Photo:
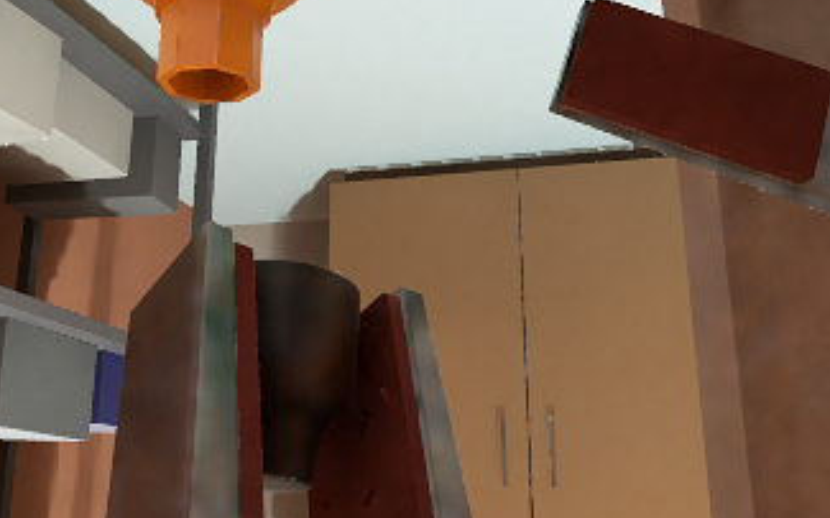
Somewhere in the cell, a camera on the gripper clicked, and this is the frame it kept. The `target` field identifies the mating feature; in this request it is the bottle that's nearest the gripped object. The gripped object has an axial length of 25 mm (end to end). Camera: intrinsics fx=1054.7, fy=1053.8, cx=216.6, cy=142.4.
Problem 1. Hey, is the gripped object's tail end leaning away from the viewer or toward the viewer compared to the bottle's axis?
Toward

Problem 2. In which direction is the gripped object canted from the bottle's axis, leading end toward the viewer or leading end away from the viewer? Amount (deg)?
10° away

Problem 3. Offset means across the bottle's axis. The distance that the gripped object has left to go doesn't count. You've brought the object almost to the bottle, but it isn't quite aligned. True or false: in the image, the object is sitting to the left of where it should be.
False

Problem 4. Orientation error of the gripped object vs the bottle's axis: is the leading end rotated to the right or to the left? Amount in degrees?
3° right

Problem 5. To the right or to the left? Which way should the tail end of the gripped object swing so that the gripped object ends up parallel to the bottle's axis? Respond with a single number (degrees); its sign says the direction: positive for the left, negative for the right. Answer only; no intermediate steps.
-3

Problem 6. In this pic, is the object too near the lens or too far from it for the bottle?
Too near

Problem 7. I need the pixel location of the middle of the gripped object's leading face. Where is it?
(285, 288)

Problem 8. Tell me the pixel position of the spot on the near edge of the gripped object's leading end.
(291, 258)

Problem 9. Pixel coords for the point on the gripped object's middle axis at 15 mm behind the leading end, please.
(275, 402)

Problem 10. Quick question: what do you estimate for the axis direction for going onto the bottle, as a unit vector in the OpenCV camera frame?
[0.05, -0.94, 0.33]

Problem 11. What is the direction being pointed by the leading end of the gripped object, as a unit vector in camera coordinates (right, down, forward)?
[0.12, -0.86, 0.49]

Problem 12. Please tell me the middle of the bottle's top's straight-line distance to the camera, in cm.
15.2 cm

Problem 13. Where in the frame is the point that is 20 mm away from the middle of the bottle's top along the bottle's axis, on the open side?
(200, 218)

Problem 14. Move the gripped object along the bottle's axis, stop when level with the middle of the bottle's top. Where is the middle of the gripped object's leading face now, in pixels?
(292, 73)

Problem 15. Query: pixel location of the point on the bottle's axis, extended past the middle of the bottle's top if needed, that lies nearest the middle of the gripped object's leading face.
(195, 291)

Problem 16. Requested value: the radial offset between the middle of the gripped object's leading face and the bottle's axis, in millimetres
13.0
